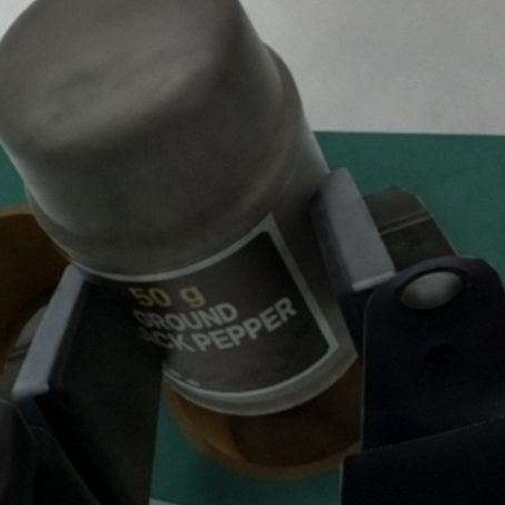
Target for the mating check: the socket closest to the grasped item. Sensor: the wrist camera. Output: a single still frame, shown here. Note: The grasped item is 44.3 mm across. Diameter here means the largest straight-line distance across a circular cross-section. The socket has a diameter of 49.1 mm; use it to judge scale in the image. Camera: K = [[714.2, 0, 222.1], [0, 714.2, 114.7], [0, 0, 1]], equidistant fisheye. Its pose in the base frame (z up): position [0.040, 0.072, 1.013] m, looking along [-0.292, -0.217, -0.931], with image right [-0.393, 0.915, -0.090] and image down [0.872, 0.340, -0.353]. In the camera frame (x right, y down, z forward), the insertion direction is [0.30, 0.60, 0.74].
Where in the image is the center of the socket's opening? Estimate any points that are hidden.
(286, 347)
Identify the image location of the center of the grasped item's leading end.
(257, 301)
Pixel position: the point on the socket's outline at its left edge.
(172, 360)
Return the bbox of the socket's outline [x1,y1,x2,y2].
[172, 240, 409, 465]
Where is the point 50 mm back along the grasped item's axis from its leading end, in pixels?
(160, 134)
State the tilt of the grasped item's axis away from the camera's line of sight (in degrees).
29.4°
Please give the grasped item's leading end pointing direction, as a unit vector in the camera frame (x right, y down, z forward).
[0.29, 0.63, 0.72]
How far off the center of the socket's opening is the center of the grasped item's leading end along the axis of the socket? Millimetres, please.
16 mm
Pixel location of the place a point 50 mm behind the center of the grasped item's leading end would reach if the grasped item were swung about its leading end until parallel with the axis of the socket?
(153, 147)
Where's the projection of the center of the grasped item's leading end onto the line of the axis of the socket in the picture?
(266, 318)
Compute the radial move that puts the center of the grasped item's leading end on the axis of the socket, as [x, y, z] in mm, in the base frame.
[2.3, 2.6, 1.4]
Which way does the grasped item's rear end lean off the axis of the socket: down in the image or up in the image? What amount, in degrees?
up, 2.2°
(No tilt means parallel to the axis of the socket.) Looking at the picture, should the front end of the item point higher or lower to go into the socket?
higher
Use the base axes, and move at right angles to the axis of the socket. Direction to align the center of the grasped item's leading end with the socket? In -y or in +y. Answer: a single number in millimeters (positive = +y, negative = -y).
3
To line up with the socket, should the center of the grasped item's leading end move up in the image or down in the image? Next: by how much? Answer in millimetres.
down, 3 mm
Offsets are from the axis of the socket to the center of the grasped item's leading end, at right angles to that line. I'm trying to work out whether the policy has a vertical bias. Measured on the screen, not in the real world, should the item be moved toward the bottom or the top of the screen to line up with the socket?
Bottom
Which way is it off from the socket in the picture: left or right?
Left
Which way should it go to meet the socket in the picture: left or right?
Right
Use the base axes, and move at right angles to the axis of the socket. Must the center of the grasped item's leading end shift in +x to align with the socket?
yes
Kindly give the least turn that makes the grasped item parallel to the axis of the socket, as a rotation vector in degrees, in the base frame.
[0, 2, 1]
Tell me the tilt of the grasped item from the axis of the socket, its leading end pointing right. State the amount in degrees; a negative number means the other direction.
-0.8
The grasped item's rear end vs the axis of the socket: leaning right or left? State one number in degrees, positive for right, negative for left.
0.8
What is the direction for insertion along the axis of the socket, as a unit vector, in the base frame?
[0.19, 0.32, -0.93]
